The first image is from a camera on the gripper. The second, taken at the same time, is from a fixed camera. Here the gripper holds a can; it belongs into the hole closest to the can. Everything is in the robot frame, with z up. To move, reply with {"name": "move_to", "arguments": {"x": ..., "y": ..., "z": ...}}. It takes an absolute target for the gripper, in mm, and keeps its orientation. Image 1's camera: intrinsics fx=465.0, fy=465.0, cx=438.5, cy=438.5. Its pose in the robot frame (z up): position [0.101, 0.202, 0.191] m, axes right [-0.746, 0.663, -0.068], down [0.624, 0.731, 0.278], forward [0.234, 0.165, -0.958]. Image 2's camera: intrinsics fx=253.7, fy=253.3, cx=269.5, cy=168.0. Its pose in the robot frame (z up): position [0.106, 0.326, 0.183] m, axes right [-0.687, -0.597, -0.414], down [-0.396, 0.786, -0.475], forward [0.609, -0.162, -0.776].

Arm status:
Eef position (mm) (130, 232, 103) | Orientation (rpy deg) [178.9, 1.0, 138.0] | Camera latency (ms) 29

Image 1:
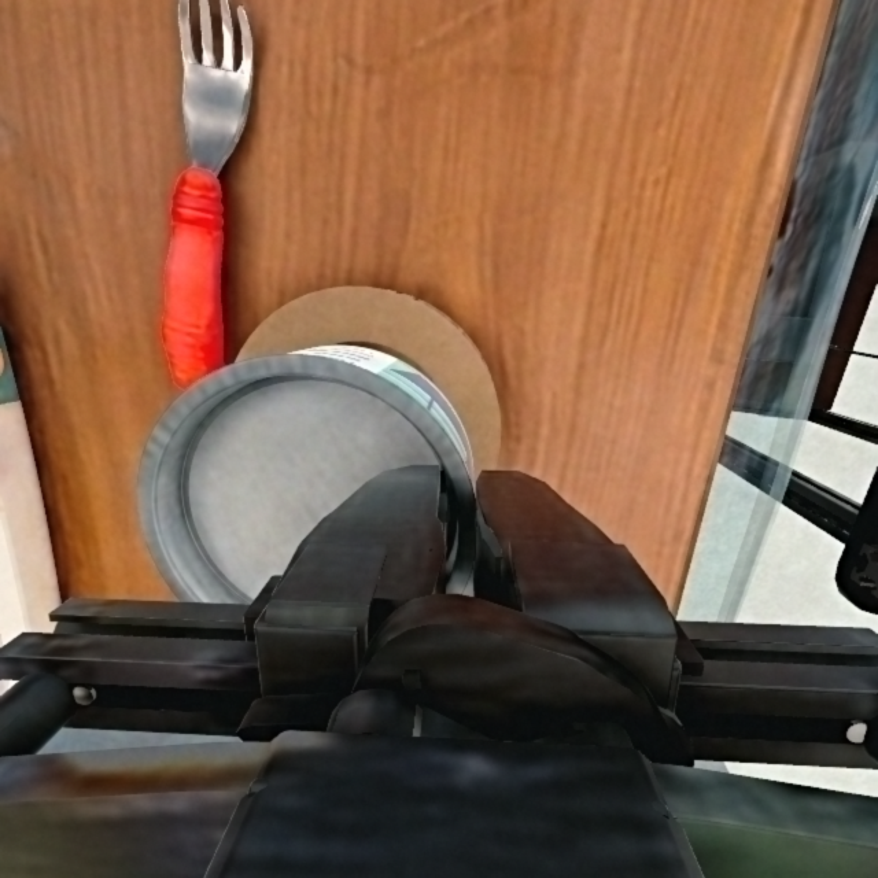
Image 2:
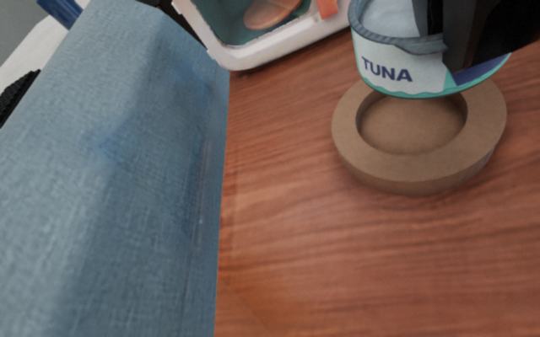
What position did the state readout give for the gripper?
(130, 232, 103)
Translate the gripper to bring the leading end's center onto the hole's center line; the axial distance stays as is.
{"name": "move_to", "arguments": {"x": 141, "y": 229, "z": 103}}
